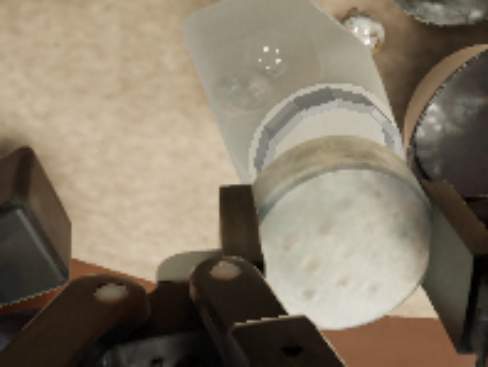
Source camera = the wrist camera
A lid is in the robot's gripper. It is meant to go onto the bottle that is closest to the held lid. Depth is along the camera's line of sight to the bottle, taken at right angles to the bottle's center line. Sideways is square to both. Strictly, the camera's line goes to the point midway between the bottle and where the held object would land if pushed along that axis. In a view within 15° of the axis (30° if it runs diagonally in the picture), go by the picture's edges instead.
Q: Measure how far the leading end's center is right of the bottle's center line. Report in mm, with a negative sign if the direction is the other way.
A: -5.9
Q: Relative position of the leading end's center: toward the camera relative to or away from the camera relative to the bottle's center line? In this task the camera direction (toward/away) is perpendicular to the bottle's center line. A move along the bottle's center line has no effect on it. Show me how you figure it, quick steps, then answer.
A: Leading end at [331, 216], bottle at [335, 171]
Gap along the axis ≈ 11.0 mm
Pushed straight on, it lands at [319, 194]
Its miss has a component of 12.1 px away from the camera
Scale that way ≈ 3.73 px/mm
Offset = 12.1 / 3.73 = 3.2 mm
Final answer: away
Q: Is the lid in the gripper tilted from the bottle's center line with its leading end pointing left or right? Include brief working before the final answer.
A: Leading end at [331, 216]
10 mm back along its center line: [339, 239]
If it were straight, that would be at [343, 237]
The difference has a component of 4.1 px left
At about 4.71 px/mm, that's 4.1 / 4.71 = 0.9 mm
Its back end leans asin(0.9 / 10) = 5° that way, so its leading end points right
Final answer: right
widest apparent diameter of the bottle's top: 150 px
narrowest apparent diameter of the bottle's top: 131 px
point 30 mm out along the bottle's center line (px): [373, 233]
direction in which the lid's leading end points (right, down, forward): [-0.02, -0.48, 0.88]
